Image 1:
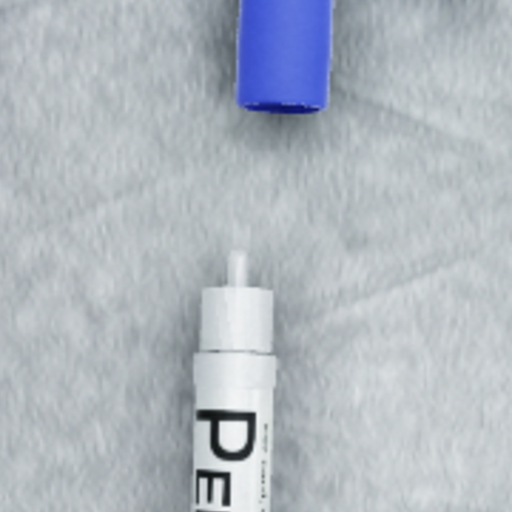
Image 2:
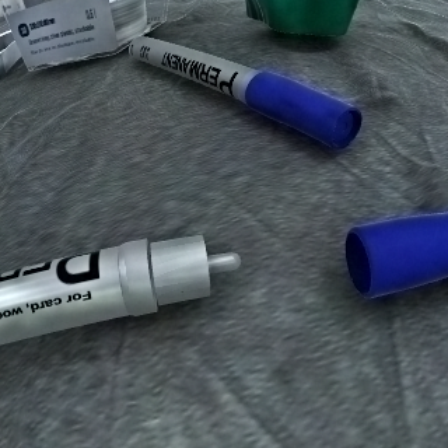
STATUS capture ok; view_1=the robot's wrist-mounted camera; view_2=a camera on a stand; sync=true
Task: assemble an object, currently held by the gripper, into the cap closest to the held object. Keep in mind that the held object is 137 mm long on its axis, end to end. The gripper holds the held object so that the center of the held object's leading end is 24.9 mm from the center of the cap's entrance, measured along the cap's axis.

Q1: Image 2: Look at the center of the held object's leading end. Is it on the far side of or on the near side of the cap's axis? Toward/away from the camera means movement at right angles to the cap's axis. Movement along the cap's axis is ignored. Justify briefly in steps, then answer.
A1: Image 2: leading end at x=240, y=260, cap at x=357, y=263
Image 1: leading end at x=238, y=248, cap at x=281, y=108
Let g be the gap along the axis, d the offset away from image 2's camera, and s the offset downward in image 2
s ≈ -6.7 mm
In image 2 it looks 24.1 mm out along the axis: 0.94 g + 0.33 d + 0.01 s = 24.1
In image 1 it looks -6.4 mm across the axis (right is positive): -0.7 d + 0.72 s = -6.4
Solving: g = 24.9 mm, d = 2.3 mm
Answer: far side

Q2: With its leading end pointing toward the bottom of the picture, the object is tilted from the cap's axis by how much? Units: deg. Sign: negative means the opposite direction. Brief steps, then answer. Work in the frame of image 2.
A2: Leading end at x=240, y=260
50 mm back along its center line: x=19, y=304
If it were straight, that would be at x=34, y=323
The difference has a component of 21.8 px toward the top of the picture
At about 4.79 px/mm, that's 21.8 / 4.79 = 4.6 mm
Its rear end leans asin(4.6 / 50) = 5° that way, so its leading end points toward the bottom of the picture
Answer: 5

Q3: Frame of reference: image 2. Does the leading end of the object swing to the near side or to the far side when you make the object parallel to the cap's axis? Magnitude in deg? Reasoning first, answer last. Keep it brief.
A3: Leading end at x=240, y=260
50 mm back along its center line: x=19, y=304
If it were straight, that would be at x=34, y=323
The difference has a component of 12.1 px to the near side
At about 2.01 px/mm, that's 12.1 / 2.01 = 6.0 mm
Its rear end leans asin(6.0 / 50) = 7° that way, so its leading end points to the far side
Answer: near side, 7 degrees

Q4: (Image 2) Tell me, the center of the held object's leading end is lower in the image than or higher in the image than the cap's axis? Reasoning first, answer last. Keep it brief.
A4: Leading end at x=240, y=260, cap at x=357, y=263
Gap along the axis ≈ 24.9 mm
Pushed straight in, it lands at x=348, y=235
Its miss has a component of 29.5 px toward the top of the picture
Scale that way ≈ 4.4 px/mm
Offset = 29.5 / 4.4 = 6.7 mm
Answer: higher
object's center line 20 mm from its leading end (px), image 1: x=235, y=359
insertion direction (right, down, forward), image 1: [0.05, -0.98, -0.19]
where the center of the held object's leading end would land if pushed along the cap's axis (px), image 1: x=245, y=104

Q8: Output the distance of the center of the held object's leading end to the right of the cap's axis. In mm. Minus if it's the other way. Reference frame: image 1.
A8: -6.4

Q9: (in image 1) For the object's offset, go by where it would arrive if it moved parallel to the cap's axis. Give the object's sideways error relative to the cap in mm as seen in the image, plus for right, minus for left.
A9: -6.4 mm

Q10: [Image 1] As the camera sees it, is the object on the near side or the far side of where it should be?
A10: the near side

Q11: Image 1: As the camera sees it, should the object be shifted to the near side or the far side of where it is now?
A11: the far side

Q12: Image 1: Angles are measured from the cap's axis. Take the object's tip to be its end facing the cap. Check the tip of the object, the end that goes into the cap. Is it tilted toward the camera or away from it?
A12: Away from it

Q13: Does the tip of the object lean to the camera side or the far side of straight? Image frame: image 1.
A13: It leans to the far side, by 9°.
